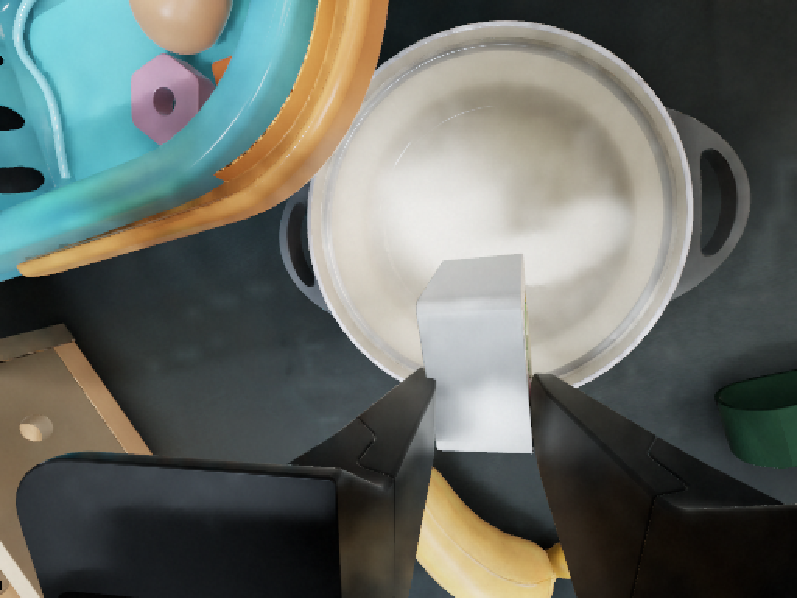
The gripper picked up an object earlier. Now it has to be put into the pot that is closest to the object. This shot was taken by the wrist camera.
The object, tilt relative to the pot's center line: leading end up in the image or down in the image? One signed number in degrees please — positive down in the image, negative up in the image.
-9.2

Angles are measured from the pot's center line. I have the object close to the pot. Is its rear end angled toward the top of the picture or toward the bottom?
Bottom

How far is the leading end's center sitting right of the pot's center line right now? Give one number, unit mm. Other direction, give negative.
5.0

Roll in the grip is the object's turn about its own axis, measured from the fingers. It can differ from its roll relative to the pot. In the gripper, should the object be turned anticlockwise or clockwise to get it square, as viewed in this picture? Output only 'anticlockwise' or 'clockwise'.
clockwise

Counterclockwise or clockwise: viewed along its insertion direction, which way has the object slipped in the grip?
It has slipped counterclockwise in the grip.

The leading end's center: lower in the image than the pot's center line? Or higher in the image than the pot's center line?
Lower

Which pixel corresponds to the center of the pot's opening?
(479, 228)

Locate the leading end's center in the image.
(489, 318)

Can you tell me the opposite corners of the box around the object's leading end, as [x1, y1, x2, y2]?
[444, 252, 532, 375]

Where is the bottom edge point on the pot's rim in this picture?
(473, 401)

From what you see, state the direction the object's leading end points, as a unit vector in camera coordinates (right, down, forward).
[0.26, -0.34, 0.90]

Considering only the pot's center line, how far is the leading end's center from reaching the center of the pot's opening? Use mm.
Hard to tell from nearly end-on: about 3 to 18 mm. A look from the side would settle it.

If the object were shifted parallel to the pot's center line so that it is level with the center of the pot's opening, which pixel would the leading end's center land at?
(492, 307)
